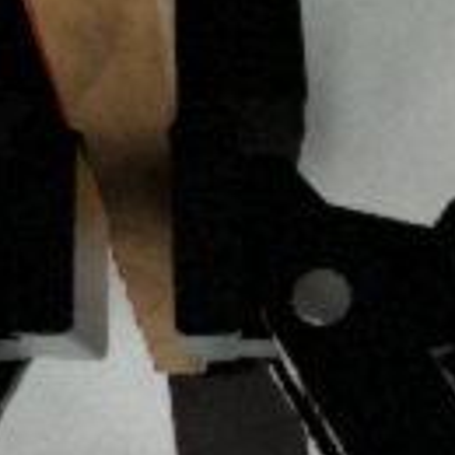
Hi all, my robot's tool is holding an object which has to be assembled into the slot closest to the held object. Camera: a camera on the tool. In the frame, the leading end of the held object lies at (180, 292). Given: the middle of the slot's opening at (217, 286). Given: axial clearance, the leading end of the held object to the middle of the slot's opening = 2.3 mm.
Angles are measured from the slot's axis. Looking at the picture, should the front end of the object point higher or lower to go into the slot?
higher

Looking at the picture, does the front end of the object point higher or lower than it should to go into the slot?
lower

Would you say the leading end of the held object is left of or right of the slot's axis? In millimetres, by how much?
5 mm left

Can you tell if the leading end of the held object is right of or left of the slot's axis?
left

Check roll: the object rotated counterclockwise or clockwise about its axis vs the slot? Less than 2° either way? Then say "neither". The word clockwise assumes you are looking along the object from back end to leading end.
clockwise

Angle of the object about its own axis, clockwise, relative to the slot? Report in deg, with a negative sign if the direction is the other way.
+6

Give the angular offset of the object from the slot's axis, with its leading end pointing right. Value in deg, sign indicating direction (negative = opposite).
+1

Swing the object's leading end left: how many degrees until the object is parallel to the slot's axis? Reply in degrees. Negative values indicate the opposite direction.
+1

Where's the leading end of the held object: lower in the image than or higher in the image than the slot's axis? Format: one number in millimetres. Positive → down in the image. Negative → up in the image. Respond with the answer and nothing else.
+1

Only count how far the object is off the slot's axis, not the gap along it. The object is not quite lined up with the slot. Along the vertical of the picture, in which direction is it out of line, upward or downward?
Downward
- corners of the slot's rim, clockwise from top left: (175, 205), (236, 198), (261, 369), (196, 377)
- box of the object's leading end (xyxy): [154, 213, 206, 374]
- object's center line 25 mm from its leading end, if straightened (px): (175, 249)
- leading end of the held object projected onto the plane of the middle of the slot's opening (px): (180, 295)
